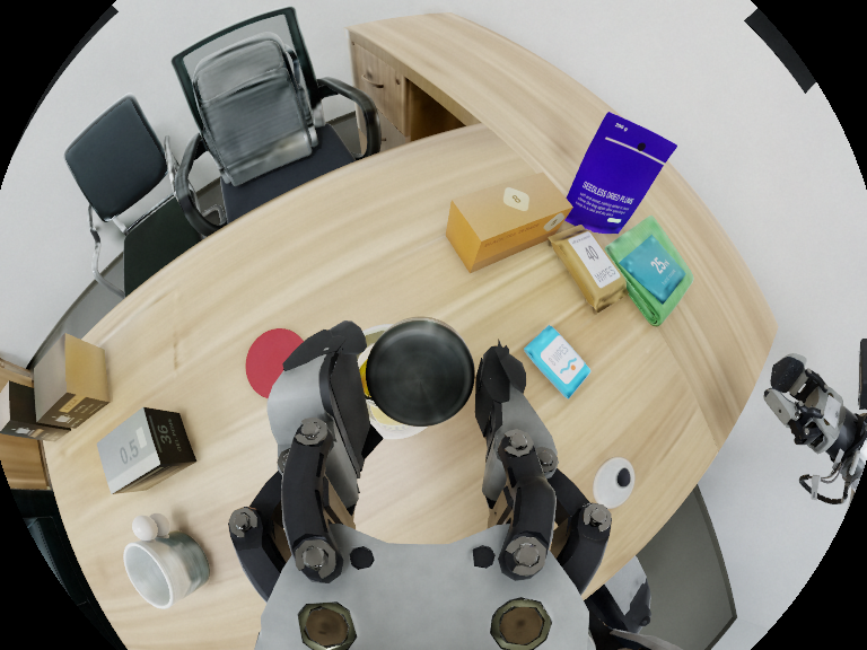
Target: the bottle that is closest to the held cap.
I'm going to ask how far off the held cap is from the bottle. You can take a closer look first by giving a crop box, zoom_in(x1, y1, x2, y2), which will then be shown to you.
zoom_in(290, 240, 520, 470)
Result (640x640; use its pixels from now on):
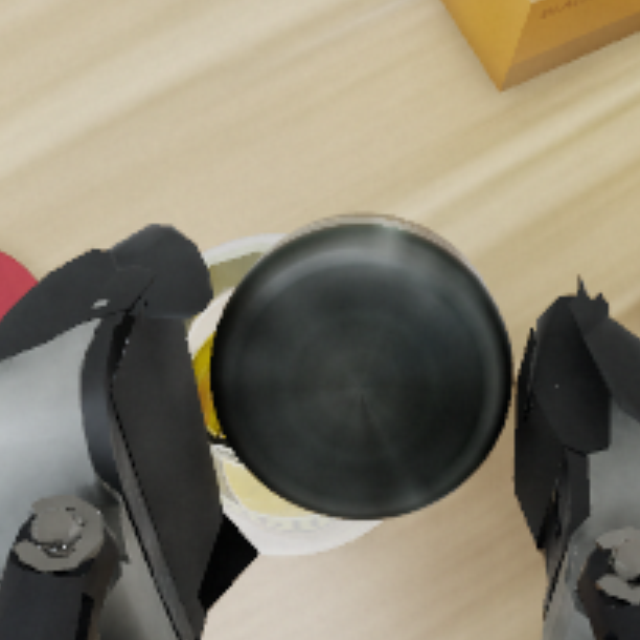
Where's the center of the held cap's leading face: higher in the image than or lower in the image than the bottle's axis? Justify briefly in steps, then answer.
Leading end at [363, 349], bottle at [261, 346]
Gap along the axis ≈ 11.2 mm
Pushed straight on, it lands at [362, 363]
Its miss has a component of 14.7 px toward the bottom of the picture
Scale that way ≈ 6.03 px/mm
Offset = 14.7 / 6.03 = 2.4 mm
So: lower
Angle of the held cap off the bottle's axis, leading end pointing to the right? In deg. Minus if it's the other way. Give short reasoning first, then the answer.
Leading end at [363, 349]
10 mm back along its center line: [362, 367]
If it were straight, that would be at [365, 336]
The difference has a component of 3.0 px to the left
At about 7.18 px/mm, that's 3.0 / 7.18 = 0.4 mm
Its back end leans asin(0.4 / 10) = 2° that way, so its leading end points to the right
So: 2
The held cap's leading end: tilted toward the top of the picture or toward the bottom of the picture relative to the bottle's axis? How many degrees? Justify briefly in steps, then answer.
Leading end at [363, 349]
10 mm back along its center line: [362, 367]
If it were straight, that would be at [365, 336]
The difference has a component of 30.2 px toward the bottom of the picture
At about 7.07 px/mm, that's 30.2 / 7.07 = 4.3 mm
Its back end leans asin(4.3 / 10) = 25° that way, so its leading end points toward the top of the picture
So: 25 degrees up
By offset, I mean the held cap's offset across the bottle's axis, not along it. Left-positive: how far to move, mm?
16.6 mm
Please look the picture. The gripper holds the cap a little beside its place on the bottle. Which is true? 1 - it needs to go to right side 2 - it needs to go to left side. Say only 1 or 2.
2
